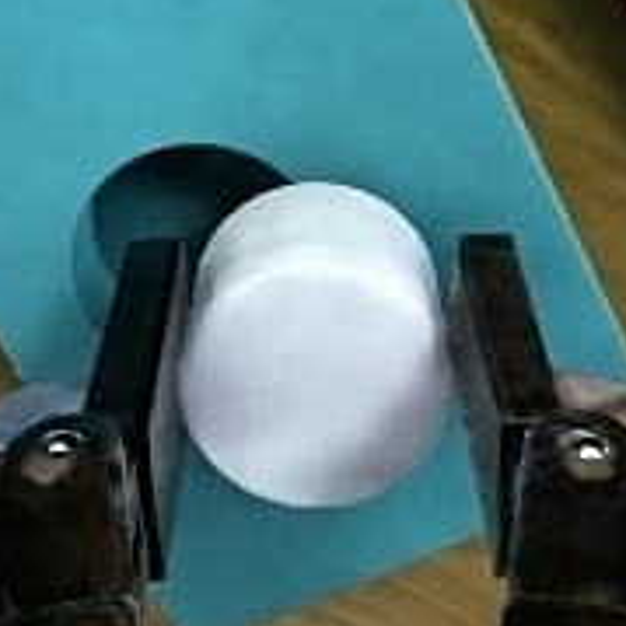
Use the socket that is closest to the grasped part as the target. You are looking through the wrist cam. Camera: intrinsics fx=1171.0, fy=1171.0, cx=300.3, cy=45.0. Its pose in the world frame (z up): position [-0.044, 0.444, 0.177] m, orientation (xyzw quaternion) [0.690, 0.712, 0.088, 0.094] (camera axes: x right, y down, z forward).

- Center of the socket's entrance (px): [199, 265]
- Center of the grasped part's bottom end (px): [316, 295]
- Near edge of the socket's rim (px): [209, 144]
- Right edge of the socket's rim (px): [326, 278]
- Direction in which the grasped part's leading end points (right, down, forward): [0.02, -0.25, 0.97]
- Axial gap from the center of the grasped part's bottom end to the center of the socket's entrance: 1.1 mm
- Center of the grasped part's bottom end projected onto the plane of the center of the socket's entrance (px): [316, 291]
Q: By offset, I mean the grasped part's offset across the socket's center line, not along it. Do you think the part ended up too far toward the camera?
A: No
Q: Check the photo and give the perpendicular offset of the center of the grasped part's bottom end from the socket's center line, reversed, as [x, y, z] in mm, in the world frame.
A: [-3.6, -16.8, 0.0]
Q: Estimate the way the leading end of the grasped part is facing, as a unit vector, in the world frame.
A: [0.01, 0.01, -1.00]
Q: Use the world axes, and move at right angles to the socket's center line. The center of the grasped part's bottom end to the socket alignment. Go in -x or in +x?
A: -x
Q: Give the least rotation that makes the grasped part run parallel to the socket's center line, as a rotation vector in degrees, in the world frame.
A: [0, 0, 0]
